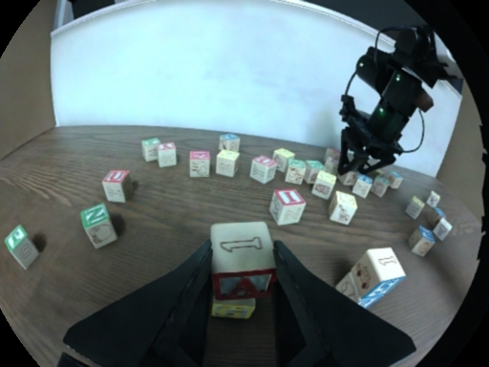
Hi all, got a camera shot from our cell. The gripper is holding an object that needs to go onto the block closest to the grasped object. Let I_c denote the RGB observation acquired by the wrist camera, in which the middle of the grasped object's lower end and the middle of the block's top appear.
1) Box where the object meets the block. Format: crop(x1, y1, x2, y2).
crop(170, 220, 280, 330)
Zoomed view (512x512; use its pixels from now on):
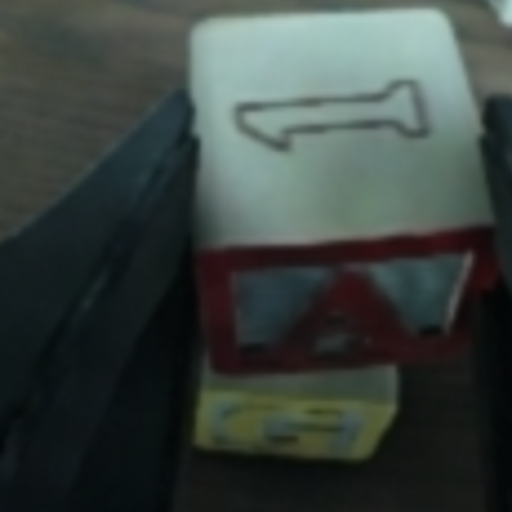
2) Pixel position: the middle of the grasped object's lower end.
(326, 264)
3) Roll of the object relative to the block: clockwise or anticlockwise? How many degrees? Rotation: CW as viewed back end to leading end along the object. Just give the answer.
anticlockwise, 8°
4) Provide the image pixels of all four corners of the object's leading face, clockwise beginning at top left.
(206, 174), (418, 162), (464, 357), (214, 379)
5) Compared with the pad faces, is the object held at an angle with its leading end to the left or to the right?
left
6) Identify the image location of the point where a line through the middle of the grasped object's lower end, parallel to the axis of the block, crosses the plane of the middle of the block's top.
(307, 338)
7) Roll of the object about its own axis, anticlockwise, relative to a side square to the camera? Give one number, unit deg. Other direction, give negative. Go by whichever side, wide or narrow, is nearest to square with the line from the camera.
11
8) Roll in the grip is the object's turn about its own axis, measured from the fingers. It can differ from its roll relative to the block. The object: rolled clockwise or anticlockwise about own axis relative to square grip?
anticlockwise
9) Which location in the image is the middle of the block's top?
(298, 307)
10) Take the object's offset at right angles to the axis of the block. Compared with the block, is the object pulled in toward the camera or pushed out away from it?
Pulled in
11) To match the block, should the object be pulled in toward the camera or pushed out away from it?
Pushed out
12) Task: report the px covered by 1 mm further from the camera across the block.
5.8
